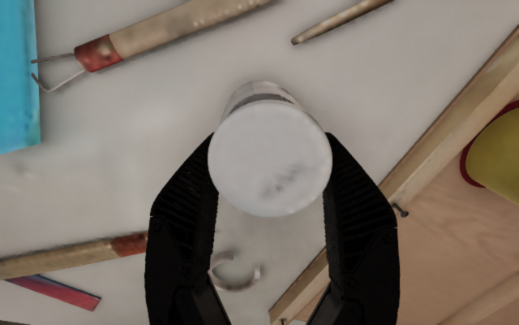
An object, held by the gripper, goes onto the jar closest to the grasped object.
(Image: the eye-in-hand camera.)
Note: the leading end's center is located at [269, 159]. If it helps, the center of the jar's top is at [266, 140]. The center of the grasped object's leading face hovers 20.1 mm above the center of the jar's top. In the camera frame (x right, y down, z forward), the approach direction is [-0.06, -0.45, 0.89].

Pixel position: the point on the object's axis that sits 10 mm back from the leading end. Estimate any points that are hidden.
[268, 167]
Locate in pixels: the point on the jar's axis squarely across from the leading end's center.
[269, 155]
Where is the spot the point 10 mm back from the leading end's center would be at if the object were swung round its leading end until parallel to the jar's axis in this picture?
[271, 168]
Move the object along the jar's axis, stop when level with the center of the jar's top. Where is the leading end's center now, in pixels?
[265, 144]
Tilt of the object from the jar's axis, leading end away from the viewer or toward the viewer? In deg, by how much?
away, 5°
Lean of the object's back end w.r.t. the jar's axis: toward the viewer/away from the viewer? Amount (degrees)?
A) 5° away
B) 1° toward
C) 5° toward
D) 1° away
C
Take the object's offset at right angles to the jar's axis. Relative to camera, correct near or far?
Near
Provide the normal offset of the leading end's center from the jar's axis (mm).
2.2 mm
